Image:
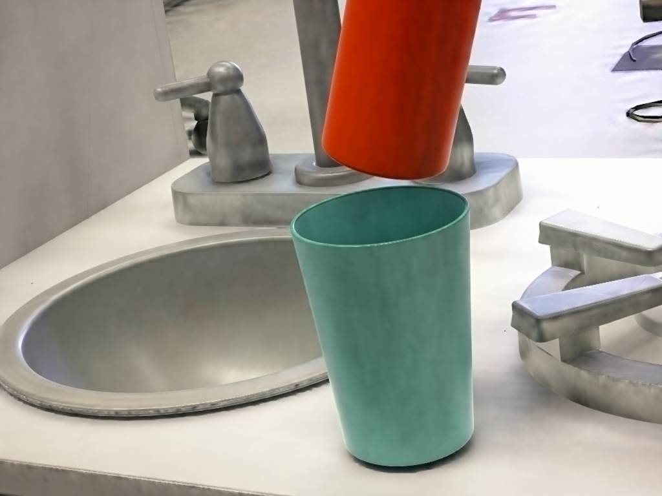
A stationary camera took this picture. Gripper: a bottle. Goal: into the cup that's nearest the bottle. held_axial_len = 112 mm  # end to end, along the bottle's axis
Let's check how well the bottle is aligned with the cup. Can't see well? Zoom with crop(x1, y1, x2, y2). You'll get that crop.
crop(140, 0, 520, 380)
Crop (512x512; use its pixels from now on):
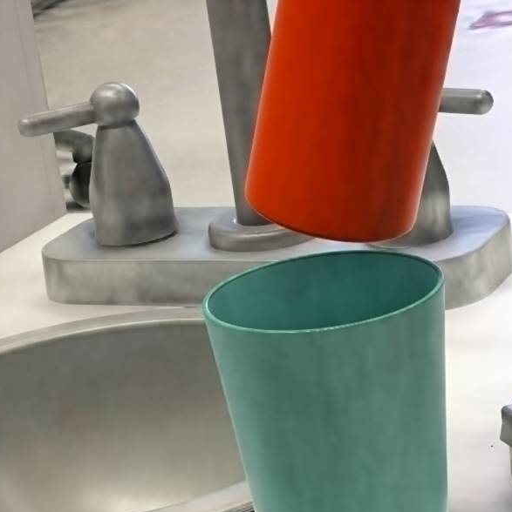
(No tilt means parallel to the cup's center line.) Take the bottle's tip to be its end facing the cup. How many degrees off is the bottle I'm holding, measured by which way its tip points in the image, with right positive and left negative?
-17°
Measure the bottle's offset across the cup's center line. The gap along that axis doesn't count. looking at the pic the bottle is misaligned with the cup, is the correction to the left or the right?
to the left
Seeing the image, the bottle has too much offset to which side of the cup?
The right
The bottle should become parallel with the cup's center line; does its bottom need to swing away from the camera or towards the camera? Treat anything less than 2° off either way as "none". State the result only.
Towards
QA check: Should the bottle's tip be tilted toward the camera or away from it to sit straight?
The tip should be tilted 6° toward the camera.
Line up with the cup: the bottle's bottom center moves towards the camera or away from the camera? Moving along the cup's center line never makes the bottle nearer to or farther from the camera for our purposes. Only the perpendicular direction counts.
Towards
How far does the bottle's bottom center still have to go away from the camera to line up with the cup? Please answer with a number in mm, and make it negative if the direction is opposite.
-9.9
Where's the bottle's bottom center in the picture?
(329, 209)
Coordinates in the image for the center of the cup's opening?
(322, 288)
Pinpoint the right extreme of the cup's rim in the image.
(438, 273)
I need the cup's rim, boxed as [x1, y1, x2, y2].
[207, 251, 438, 330]
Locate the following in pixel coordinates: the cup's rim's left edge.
(206, 304)
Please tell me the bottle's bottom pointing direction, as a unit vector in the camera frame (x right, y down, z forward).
[-0.16, 0.89, 0.43]
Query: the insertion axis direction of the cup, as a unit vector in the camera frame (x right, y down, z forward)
[0.14, 0.93, 0.33]
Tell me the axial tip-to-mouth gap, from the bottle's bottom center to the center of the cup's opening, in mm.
13.3
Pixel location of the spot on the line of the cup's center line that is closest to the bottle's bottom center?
(313, 225)
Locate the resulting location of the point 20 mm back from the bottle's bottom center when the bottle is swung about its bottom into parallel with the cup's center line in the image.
(316, 113)
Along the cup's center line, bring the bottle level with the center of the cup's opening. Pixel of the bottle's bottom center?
(337, 271)
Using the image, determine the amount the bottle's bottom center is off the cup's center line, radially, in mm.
10.4
